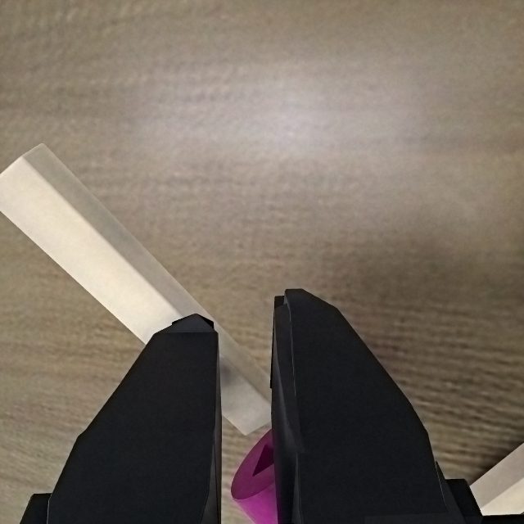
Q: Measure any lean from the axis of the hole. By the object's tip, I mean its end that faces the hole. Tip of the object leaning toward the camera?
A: No

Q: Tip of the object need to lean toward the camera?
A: Yes

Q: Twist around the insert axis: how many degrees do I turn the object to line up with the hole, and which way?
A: 5.7°, clockwise

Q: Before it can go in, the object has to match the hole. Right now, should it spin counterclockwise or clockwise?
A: clockwise

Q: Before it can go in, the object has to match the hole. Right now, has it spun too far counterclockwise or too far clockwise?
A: counterclockwise

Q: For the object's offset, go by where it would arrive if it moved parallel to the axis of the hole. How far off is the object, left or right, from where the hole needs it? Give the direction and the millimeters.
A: 2.9 mm right
